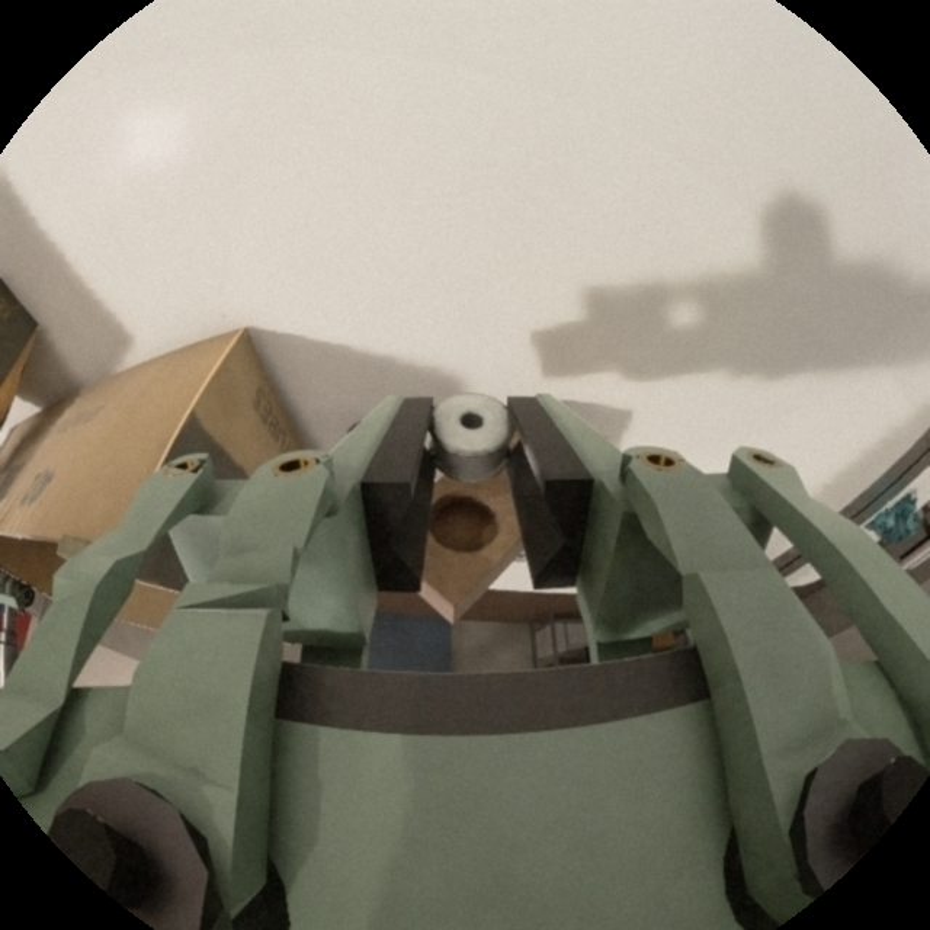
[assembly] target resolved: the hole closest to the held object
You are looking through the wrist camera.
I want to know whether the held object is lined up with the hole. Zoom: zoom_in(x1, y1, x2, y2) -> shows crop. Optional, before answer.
zoom_in(350, 380, 590, 620)
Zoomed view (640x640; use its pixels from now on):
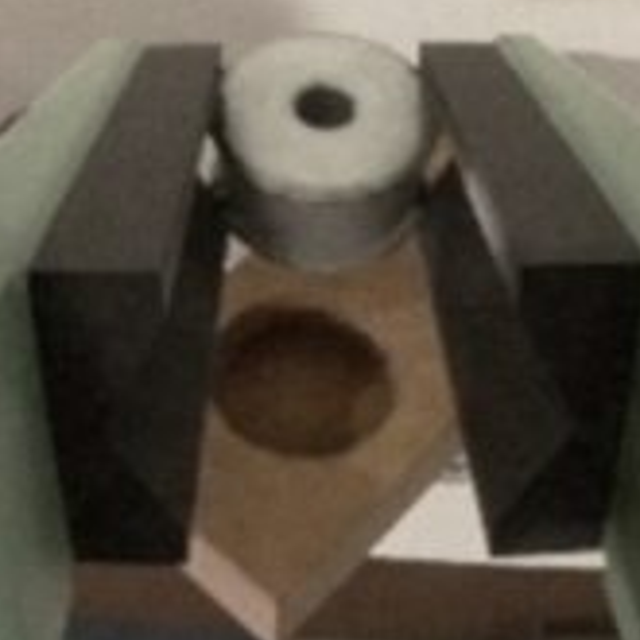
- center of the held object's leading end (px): [319, 186]
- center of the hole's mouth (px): [303, 371]
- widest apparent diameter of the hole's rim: 193 px
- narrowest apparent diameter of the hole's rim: 165 px
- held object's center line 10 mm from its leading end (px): [323, 118]
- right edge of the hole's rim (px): [400, 377]
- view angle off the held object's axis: 40 degrees
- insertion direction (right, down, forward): [-0.03, 0.63, 0.78]
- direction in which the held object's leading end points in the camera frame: [-0.03, 0.61, 0.79]
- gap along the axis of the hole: 31.6 mm
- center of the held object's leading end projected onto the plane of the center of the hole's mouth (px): [308, 352]
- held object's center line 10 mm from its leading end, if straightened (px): [323, 116]

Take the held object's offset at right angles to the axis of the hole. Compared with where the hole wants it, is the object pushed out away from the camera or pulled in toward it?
Pushed out

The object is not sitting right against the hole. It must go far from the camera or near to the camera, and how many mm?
Near to the camera, by 2.9 mm.

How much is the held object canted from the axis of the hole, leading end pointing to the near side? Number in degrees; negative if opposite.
-1
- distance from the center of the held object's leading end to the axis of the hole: 2.9 mm
